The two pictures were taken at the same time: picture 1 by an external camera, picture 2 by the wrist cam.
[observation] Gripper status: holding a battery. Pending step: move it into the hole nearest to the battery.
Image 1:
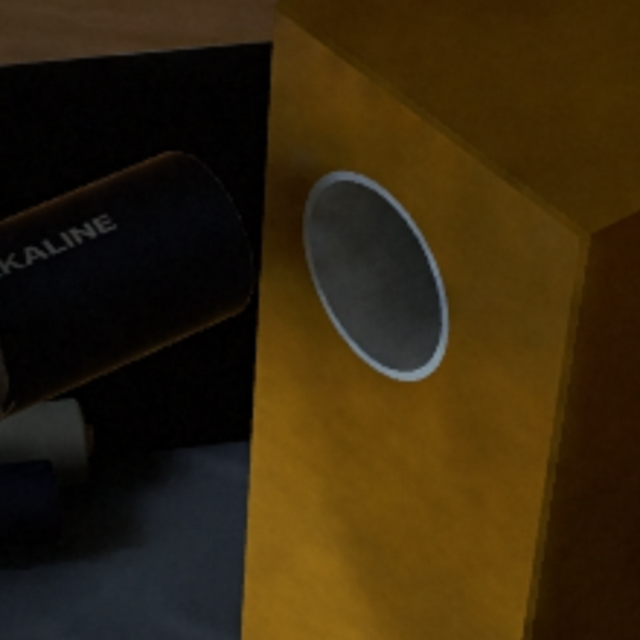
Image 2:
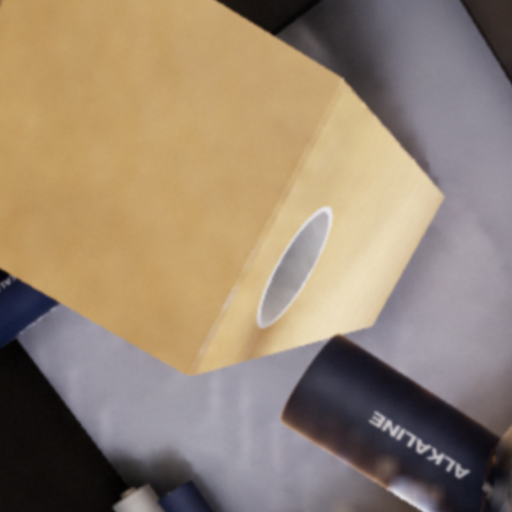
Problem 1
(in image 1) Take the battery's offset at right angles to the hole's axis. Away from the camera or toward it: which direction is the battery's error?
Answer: Away from the camera.
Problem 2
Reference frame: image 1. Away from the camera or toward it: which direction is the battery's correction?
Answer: Toward the camera.
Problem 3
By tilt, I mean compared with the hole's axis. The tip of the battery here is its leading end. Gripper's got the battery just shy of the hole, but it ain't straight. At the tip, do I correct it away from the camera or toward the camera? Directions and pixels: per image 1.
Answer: Away
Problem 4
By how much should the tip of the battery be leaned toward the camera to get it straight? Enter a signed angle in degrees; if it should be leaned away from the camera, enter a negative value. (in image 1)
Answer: -3°
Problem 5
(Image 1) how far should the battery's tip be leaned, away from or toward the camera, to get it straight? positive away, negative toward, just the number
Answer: +3°
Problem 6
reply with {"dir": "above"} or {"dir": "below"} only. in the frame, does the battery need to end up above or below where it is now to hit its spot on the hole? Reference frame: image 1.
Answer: {"dir": "below"}
